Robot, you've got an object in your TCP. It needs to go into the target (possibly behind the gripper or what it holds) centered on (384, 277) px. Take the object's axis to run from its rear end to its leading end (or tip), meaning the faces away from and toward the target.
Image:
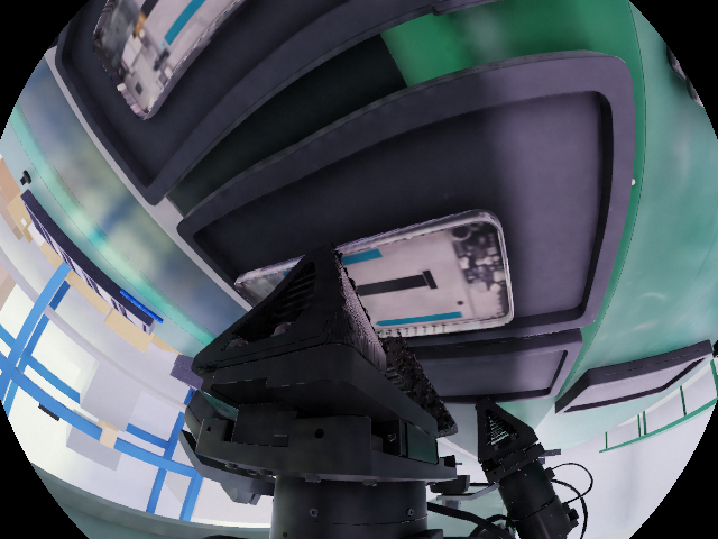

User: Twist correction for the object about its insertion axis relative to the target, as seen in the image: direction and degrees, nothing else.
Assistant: clockwise 2°
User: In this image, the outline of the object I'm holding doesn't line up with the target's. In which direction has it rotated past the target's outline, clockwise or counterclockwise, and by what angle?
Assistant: Counterclockwise, 2°.
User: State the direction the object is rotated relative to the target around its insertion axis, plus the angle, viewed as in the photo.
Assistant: counterclockwise, 2°
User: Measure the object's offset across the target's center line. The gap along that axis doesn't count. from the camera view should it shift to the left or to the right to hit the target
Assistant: to the right
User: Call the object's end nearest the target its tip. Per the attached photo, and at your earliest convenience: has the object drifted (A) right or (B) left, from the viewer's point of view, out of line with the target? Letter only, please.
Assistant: B
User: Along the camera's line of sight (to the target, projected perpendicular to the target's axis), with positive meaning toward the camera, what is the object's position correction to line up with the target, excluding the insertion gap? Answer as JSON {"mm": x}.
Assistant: {"mm": 18.6}
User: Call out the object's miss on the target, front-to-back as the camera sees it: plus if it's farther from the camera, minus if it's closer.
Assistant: +18.6 mm
